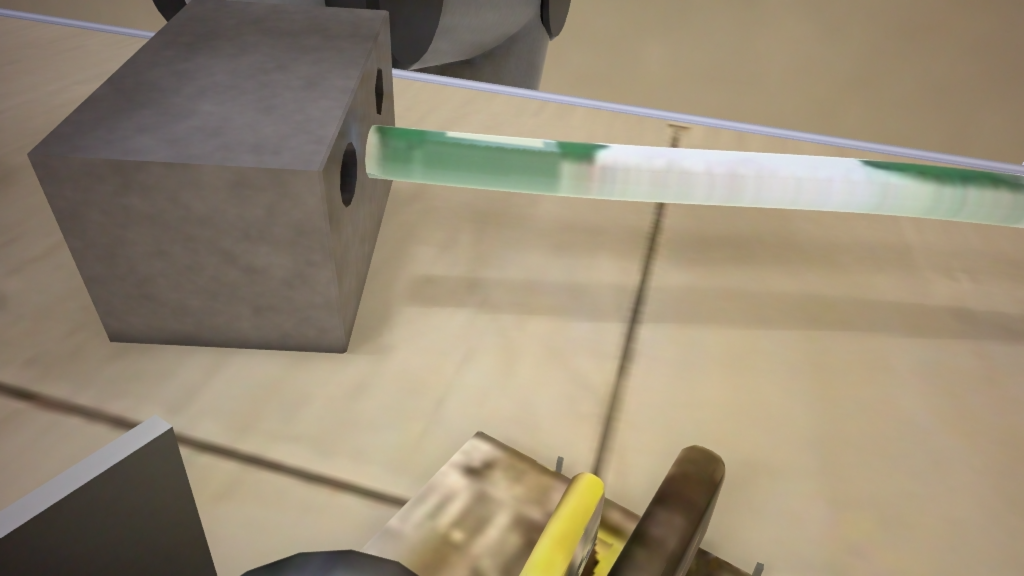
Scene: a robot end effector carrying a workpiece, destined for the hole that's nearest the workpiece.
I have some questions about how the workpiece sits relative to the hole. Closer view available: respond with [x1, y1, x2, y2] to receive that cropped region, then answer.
[330, 0, 630, 300]
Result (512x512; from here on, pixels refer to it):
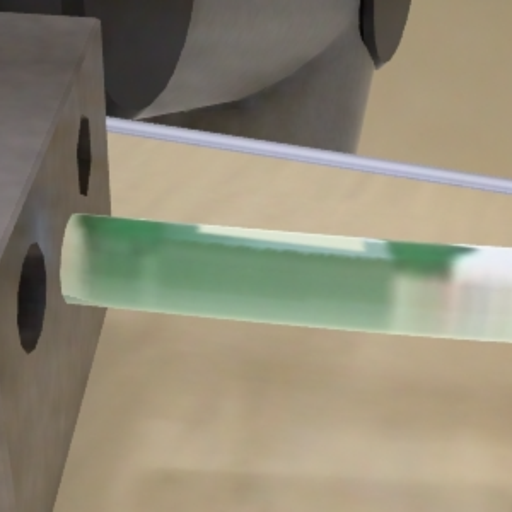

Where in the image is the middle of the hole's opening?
(32, 298)

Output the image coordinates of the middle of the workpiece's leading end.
(70, 257)

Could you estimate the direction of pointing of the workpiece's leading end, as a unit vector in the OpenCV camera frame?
[-1.00, -0.08, -0.03]

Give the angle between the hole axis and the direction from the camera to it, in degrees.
78.1

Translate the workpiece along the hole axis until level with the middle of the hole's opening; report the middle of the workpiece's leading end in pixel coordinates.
(40, 256)

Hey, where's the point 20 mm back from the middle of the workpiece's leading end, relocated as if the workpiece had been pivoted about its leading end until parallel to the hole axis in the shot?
(266, 269)

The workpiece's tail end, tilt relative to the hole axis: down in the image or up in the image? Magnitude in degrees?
1.4° down

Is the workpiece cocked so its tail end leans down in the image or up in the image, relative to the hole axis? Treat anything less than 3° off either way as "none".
none

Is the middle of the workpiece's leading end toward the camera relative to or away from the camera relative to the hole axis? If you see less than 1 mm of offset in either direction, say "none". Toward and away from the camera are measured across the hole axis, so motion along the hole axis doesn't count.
Away
